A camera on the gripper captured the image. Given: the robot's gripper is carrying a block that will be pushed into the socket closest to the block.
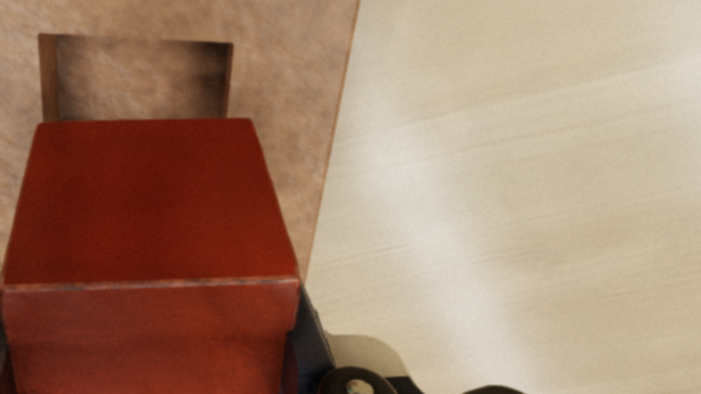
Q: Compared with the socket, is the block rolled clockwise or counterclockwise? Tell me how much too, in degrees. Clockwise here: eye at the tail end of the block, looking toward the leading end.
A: 2° counterclockwise
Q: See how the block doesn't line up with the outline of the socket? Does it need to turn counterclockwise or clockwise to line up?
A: clockwise
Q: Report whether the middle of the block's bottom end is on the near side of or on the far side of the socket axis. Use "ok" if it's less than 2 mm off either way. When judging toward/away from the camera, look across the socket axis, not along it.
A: far side
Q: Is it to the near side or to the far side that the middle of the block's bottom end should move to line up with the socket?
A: near side
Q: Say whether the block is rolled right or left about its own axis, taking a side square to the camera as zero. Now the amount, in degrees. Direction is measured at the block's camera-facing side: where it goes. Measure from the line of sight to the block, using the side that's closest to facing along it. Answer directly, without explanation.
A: 0°
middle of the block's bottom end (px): (146, 201)
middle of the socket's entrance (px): (134, 121)
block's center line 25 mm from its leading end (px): (147, 275)
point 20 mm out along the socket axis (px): (126, 162)
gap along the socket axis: 24.6 mm
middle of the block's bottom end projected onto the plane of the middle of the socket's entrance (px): (153, 147)
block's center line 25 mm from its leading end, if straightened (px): (136, 274)
